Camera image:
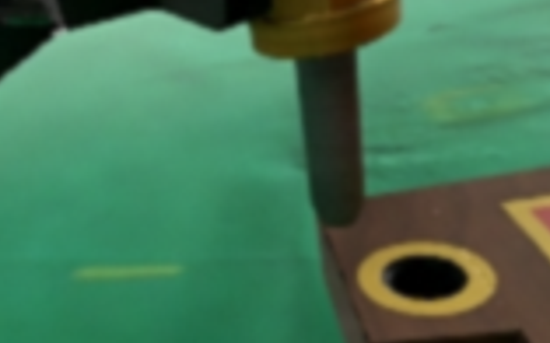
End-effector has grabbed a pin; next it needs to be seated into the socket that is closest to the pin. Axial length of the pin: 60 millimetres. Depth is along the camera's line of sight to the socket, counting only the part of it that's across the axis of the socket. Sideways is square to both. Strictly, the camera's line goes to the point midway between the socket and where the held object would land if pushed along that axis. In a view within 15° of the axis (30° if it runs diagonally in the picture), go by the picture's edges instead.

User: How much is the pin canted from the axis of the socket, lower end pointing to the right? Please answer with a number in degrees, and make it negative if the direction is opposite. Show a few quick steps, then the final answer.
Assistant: Lower end at (339, 219)
20 mm back along its center line: (326, 68)
If it were straight, that would be at (323, 67)
The difference has a component of 2.9 px to the right
At about 10.41 px/mm, that's 2.9 / 10.41 = 0.3 mm
Its upper end leans asin(0.3 / 20) = 1° that way, so its lower end points to the left
Answer: -1
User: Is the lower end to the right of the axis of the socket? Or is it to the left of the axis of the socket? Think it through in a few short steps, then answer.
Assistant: Lower end at (339, 219), socket at (423, 276)
Gap along the axis ≈ 4.6 mm
Pushed straight in, it lands at (342, 249)
Its miss has a component of 78.8 px to the left
Scale that way ≈ 9.63 px/mm
Offset = 78.8 / 9.63 = 8.2 mm
Answer: left
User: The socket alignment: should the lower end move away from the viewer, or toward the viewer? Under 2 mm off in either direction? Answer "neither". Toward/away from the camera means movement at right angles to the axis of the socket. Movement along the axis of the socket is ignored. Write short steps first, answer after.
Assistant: Lower end at (339, 219), socket at (423, 276)
Gap along the axis ≈ 4.6 mm
Pushed straight in, it lands at (342, 249)
Its miss has a component of 27.9 px away from the viewer
Scale that way ≈ 5.05 px/mm
Offset = 27.9 / 5.05 = 5.5 mm
Answer: toward
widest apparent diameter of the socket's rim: 76 px
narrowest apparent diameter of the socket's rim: 40 px
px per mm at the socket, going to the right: 10.5
